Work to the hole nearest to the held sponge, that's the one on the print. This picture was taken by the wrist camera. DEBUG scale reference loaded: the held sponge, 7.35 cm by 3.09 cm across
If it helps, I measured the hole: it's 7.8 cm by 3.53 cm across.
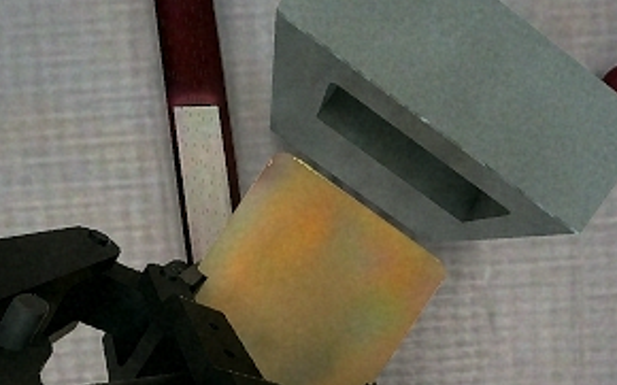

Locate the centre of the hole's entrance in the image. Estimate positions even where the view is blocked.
(405, 161)

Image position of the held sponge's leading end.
(357, 212)

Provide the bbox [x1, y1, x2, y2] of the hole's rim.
[316, 79, 514, 222]

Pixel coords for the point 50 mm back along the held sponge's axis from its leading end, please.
(283, 321)

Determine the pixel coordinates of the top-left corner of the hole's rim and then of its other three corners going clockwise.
(330, 79), (514, 214), (461, 222), (316, 117)

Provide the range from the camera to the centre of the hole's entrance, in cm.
16.3 cm

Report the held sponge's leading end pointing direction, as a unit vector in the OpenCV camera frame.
[0.56, -0.83, -0.03]

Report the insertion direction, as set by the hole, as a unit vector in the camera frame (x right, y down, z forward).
[0.56, -0.83, -0.04]

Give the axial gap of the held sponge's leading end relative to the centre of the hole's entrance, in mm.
27.3 mm

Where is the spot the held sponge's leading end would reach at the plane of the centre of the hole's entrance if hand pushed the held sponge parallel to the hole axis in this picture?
(399, 150)

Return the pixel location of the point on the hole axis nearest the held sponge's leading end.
(364, 220)

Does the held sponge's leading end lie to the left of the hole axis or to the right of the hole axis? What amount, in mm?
left, 4.0 mm

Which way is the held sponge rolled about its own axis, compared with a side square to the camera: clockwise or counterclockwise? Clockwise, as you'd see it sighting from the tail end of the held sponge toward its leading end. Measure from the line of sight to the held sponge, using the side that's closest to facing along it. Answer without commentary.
clockwise

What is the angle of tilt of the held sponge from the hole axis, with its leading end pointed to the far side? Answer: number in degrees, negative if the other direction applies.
1

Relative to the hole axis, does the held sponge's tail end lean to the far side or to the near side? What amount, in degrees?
near side, 1°

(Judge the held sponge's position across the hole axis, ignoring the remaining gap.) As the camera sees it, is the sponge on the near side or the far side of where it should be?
the near side

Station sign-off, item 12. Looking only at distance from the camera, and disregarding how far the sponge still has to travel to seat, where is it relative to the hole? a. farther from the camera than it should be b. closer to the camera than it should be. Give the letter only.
b
